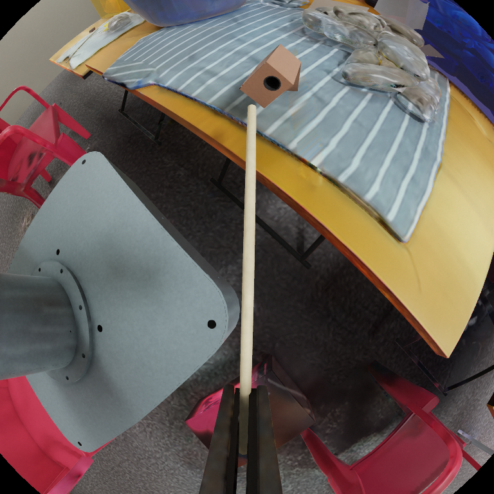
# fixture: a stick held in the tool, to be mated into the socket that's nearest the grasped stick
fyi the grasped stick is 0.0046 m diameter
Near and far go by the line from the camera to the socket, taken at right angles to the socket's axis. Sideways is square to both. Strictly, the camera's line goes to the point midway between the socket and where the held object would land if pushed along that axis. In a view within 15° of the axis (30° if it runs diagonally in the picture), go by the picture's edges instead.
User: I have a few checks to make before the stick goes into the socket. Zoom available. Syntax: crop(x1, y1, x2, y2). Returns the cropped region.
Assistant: crop(190, 50, 300, 160)
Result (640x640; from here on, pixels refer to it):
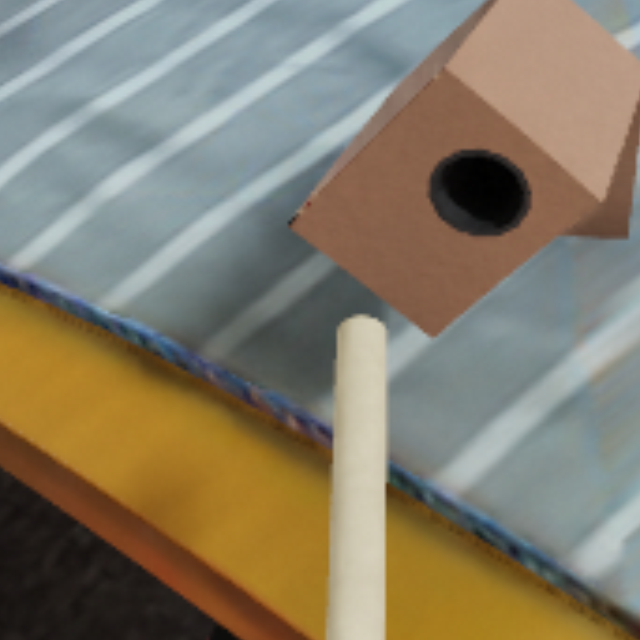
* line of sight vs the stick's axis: 42 degrees
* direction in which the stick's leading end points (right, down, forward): [0.02, -0.98, 0.20]
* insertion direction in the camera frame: [0.27, -0.89, 0.37]
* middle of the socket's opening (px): (479, 193)
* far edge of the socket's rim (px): (460, 225)
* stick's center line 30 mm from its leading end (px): (357, 570)
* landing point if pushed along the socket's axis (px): (409, 243)
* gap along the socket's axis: 18.8 mm
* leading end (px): (362, 326)
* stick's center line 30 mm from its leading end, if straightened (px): (261, 512)
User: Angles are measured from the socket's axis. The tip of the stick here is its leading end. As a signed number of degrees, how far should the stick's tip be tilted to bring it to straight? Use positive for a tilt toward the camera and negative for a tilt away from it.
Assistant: -5°
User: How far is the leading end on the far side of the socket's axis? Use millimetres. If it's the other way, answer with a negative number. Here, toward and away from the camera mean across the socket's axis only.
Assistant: 9.2
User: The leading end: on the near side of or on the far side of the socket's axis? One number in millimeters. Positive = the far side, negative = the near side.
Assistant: 9.2
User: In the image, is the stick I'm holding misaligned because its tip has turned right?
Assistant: No
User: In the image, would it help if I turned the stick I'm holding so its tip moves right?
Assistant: Yes
